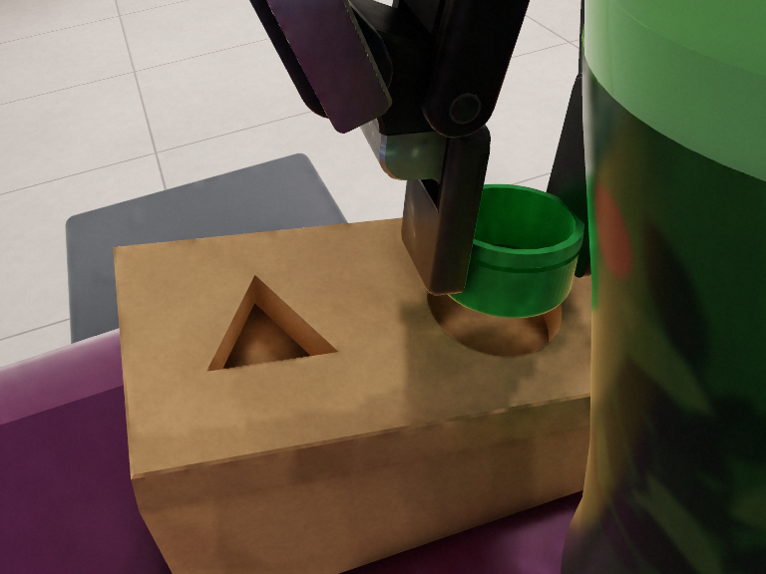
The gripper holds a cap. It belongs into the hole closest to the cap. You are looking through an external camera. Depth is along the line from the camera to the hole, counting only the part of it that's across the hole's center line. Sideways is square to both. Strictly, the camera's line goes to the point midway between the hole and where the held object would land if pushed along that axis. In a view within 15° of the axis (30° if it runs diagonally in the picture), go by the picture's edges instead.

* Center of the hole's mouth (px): [494, 299]
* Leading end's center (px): [501, 282]
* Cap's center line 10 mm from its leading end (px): [507, 243]
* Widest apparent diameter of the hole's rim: 139 px
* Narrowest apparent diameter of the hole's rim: 102 px
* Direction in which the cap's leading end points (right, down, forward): [-0.04, 0.82, 0.56]
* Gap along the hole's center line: 5.9 mm
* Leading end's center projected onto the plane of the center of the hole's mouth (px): [495, 299]
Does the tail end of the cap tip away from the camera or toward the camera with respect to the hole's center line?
Away
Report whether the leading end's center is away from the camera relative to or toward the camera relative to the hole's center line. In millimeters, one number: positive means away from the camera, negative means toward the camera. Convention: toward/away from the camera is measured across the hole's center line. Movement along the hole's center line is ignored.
+0.1
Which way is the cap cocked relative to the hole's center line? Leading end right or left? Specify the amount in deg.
10.1 degrees right
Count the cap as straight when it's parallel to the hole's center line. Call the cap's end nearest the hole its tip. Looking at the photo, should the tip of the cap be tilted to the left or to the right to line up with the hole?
To the left.
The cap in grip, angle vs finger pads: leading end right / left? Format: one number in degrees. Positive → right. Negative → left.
-0.2
